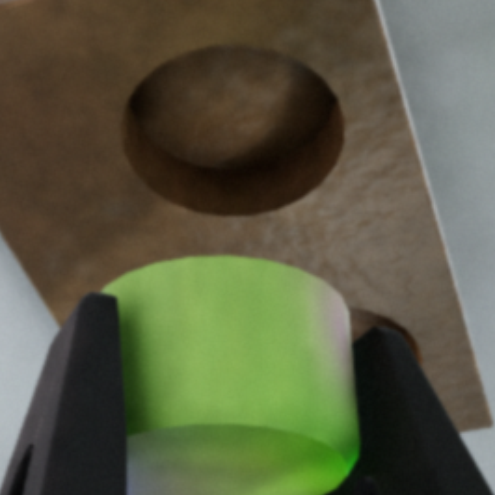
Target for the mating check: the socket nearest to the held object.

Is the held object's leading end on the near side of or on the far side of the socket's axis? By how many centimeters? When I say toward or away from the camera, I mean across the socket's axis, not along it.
Far side, 0.46 cm

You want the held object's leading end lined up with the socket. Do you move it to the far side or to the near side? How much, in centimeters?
Near side, 0.46 cm

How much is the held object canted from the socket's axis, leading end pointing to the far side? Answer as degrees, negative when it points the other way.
-13

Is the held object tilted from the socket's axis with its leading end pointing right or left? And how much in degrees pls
0°
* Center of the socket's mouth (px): (232, 136)
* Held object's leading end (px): (218, 321)
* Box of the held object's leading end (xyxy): [88, 255, 348, 376]
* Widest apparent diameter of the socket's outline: 224 px
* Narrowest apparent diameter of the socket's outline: 172 px
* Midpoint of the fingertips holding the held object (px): (227, 329)
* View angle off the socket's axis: 40°
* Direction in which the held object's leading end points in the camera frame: [0.01, -0.73, 0.68]

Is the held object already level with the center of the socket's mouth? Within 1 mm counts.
No
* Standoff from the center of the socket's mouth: 2.81 cm
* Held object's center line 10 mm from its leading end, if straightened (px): (218, 396)
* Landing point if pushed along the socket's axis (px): (220, 160)
